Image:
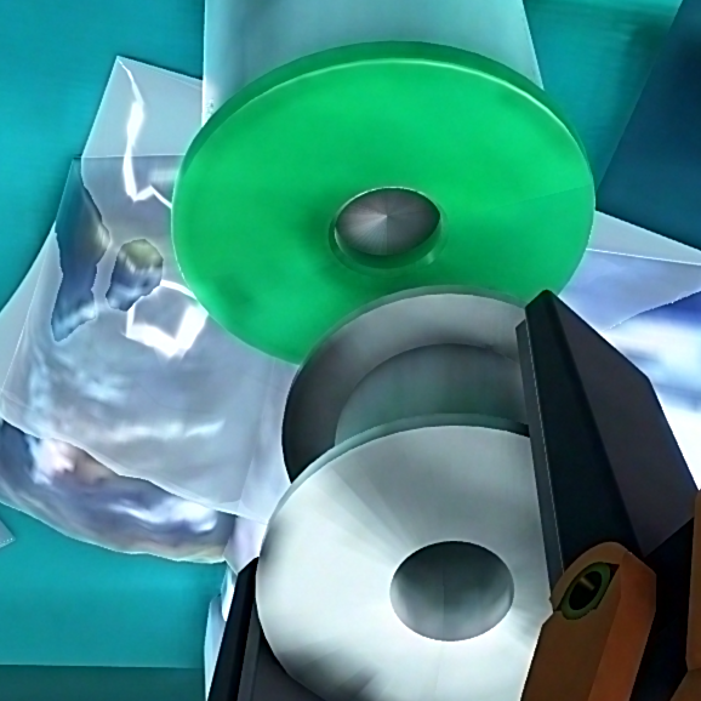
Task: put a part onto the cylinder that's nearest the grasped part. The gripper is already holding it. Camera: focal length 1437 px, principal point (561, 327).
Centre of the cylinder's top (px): (389, 233)
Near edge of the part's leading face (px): (431, 285)

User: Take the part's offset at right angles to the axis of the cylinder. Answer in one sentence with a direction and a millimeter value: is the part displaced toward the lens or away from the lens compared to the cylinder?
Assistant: It is displaced 19.6 mm away from the lens.

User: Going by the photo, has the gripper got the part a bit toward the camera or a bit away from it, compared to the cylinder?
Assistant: A bit away from the camera, 19.6 mm.
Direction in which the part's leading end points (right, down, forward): [-0.08, -0.45, 0.89]

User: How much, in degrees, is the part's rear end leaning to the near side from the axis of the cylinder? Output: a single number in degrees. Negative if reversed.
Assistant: 19

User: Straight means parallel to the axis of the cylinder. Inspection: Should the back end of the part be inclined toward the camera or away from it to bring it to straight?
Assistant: The back end should be inclined 19° away from the camera.
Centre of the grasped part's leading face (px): (448, 432)
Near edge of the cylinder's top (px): (360, 58)

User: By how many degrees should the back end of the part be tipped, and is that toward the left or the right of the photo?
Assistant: 4°, toward the right.

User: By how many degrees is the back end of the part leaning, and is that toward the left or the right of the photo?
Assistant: 4°, toward the left.
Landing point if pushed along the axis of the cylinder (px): (429, 317)
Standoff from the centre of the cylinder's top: 2.49 cm
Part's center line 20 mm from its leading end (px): (450, 505)

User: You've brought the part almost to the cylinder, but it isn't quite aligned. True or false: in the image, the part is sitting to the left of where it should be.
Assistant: False

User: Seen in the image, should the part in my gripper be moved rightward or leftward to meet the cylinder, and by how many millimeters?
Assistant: Leftward, 4.3 mm
